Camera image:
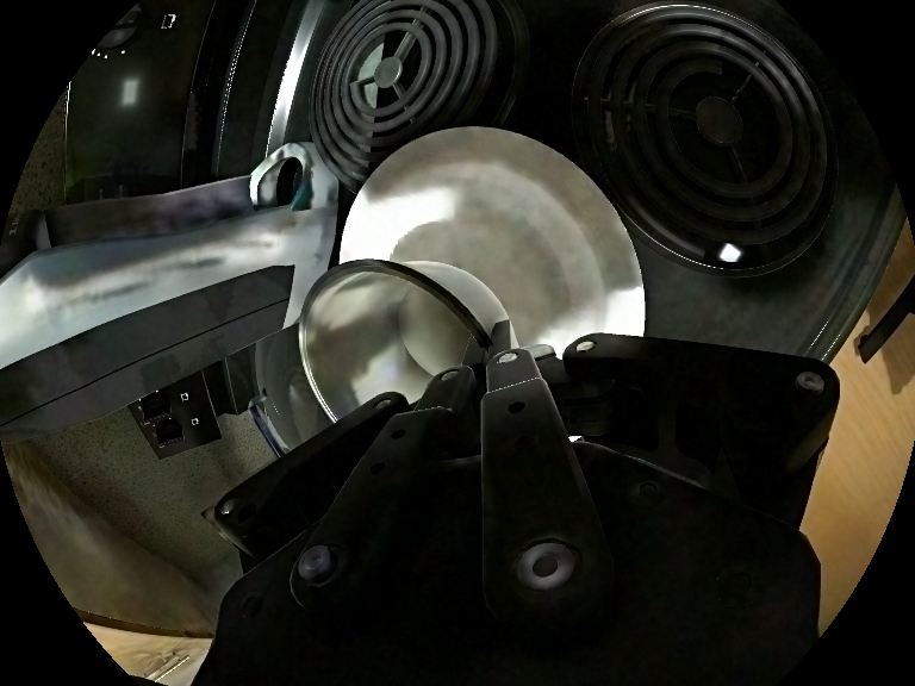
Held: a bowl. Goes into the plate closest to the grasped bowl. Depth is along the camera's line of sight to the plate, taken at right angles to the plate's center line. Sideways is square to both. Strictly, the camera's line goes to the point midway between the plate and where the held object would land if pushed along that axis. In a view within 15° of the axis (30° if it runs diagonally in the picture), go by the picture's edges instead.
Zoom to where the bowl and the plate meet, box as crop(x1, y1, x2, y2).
crop(270, 0, 810, 540)
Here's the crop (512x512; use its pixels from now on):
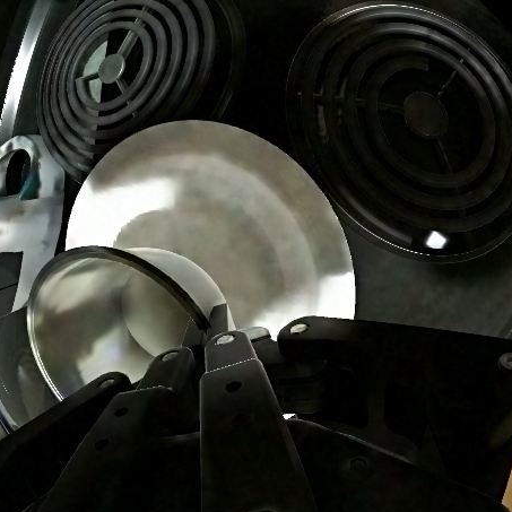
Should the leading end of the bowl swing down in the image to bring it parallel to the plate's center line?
yes
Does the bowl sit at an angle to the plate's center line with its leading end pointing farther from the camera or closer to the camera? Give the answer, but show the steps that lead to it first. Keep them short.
Leading end at [169, 315]
50 mm back along its center line: [120, 358]
If it were straight, that would be at [109, 352]
The difference has a component of 5.6 px closer to the camera
At about 1.39 px/mm, that's 5.6 / 1.39 = 4.0 mm
Its rear end leans asin(4.0 / 50) = 5° that way, so its leading end points farther from the camera
So: farther
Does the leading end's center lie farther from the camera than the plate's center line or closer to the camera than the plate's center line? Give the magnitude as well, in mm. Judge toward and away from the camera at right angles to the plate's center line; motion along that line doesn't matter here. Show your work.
Leading end at [169, 315], plate at [172, 294]
Gap along the axis ≈ 36.0 mm
Pushed straight in, it lands at [198, 296]
Its miss has a component of 21.1 px closer to the camera
Scale that way ≈ 1.21 px/mm
Offset = 21.1 / 1.21 = 17.4 mm
So: 17.4 mm closer
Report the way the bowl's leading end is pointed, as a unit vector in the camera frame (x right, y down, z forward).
[0.41, -0.41, 0.82]
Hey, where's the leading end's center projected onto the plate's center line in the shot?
[141, 310]
